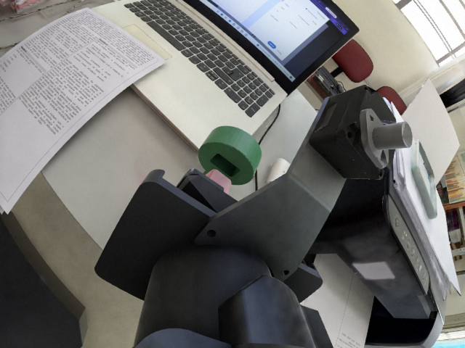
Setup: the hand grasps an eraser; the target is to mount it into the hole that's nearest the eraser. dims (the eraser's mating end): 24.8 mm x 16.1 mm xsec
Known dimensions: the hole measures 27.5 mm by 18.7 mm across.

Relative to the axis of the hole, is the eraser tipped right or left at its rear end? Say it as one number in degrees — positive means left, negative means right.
-4
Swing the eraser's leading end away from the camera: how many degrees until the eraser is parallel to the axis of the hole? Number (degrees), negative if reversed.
-3
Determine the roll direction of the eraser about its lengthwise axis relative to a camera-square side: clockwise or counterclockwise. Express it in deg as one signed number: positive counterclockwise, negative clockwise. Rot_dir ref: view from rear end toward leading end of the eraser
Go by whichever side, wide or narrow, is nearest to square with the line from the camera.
-19
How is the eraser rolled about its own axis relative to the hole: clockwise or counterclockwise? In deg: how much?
Clockwise, 3 degrees
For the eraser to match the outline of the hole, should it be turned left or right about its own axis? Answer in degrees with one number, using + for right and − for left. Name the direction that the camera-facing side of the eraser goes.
-3
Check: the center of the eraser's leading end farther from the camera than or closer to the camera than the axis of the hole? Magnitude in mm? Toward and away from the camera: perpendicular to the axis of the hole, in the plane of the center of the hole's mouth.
0 mm
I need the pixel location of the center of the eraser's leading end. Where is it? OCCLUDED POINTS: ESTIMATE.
(219, 176)
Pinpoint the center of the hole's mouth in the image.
(224, 165)
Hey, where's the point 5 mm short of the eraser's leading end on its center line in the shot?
(217, 180)
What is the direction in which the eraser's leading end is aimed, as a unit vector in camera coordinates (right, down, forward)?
[0.30, -0.74, 0.60]
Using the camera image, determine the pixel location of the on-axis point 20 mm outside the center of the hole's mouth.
(216, 181)
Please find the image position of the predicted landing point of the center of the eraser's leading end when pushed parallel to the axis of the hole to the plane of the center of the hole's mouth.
(225, 166)
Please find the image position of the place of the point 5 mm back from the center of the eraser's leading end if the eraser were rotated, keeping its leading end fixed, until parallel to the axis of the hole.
(216, 180)
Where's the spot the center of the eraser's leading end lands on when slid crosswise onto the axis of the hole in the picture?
(218, 176)
